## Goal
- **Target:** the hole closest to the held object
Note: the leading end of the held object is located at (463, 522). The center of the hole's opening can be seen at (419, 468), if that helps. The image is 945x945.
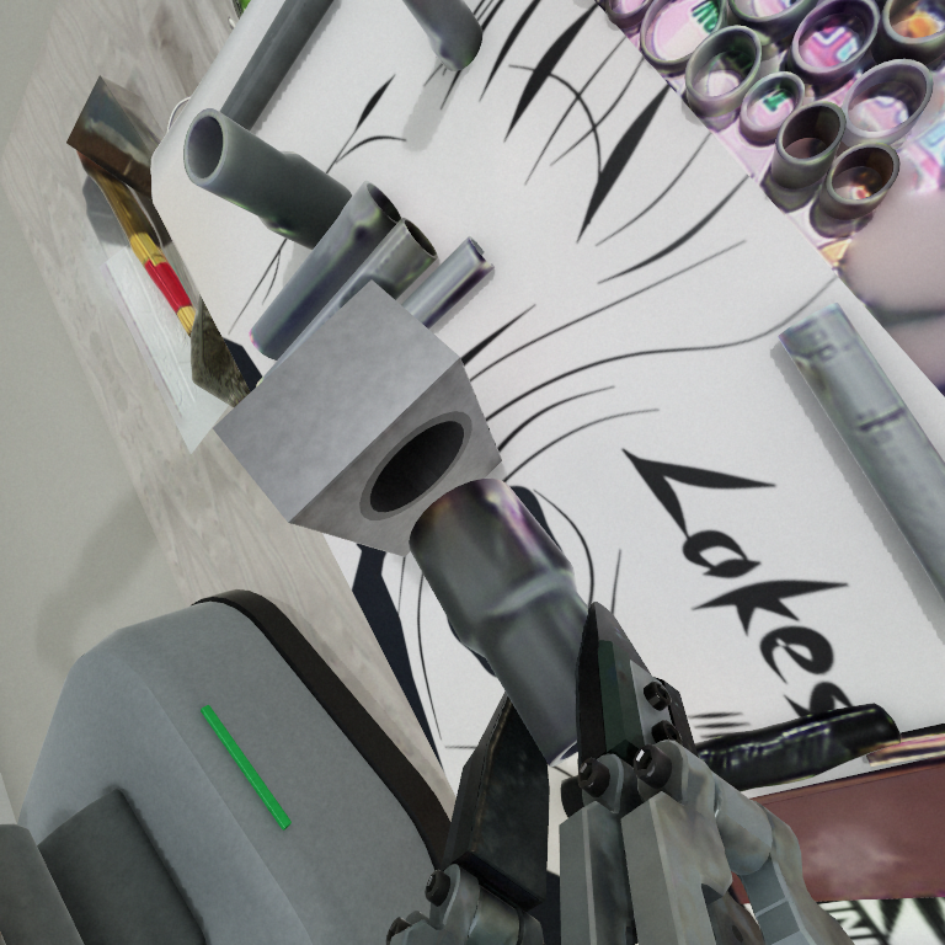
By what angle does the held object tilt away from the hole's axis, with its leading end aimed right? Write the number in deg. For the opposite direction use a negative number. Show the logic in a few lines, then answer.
Leading end at (463, 522)
50 mm back along its center line: (541, 639)
If it were straight, that would be at (564, 627)
The difference has a component of 23.2 px left
At about 3.15 px/mm, that's 23.2 / 3.15 = 7.4 mm
Its back end leans asin(7.4 / 50) = 9° that way, so its leading end points right
Answer: 9
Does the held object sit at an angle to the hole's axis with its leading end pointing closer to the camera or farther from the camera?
farther
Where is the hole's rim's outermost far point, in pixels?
(433, 483)
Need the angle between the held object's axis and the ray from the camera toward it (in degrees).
59°
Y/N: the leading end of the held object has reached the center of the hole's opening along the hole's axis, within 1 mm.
no
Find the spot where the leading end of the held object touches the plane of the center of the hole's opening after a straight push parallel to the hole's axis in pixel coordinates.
(414, 472)
